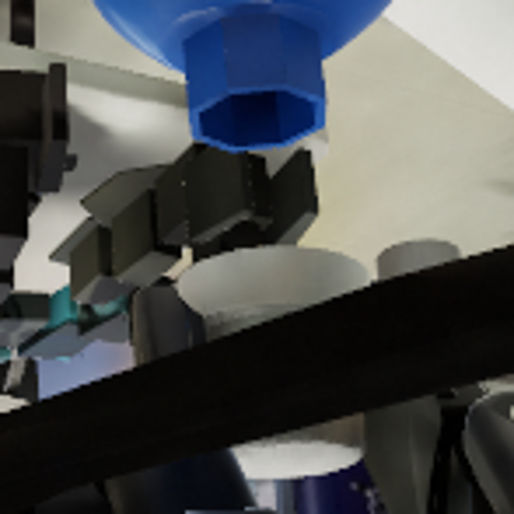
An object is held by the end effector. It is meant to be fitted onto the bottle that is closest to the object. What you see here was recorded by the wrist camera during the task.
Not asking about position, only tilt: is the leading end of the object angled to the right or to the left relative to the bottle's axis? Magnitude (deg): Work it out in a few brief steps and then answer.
Leading end at (272, 279)
20 mm back along its center line: (286, 433)
If it were straight, that would be at (288, 433)
The difference has a component of 2.6 px to the left
At about 8.19 px/mm, that's 2.6 / 8.19 = 0.3 mm
Its rear end leans asin(0.3 / 20) = 1° that way, so its leading end points to the right
So: Right, 1°
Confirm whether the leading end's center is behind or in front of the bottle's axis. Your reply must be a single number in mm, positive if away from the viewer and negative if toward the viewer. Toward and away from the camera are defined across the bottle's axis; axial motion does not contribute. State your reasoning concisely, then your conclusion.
Leading end at (272, 279), bottle at (257, 119)
Gap along the axis ≈ 22.3 mm
Pushed straight on, it lands at (256, 127)
Its miss has a component of 7.7 px away from the viewer
Scale that way ≈ 3.35 px/mm
Offset = 7.7 / 3.35 = 2.3 mm
So: 2.3
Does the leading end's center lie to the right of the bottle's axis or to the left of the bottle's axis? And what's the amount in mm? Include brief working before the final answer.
Leading end at (272, 279), bottle at (257, 119)
Gap along the axis ≈ 22.3 mm
Pushed straight on, it lands at (256, 127)
Its miss has a component of 2.2 px to the left
Scale that way ≈ 7.31 px/mm
Offset = 2.2 / 7.31 = 0.3 mm
So: Left, 0.3 mm
